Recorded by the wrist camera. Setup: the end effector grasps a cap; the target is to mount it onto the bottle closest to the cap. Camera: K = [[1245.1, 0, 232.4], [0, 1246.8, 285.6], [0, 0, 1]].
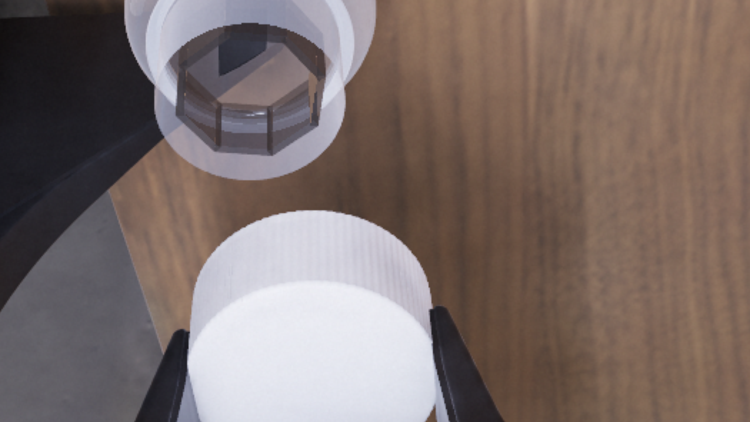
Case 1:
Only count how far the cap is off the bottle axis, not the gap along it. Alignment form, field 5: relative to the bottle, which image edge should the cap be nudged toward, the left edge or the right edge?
Left edge
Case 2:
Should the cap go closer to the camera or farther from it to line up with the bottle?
Closer
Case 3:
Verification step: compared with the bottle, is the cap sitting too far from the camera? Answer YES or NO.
YES
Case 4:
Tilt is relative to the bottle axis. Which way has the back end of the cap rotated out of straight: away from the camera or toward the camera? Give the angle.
Toward the camera, 7°
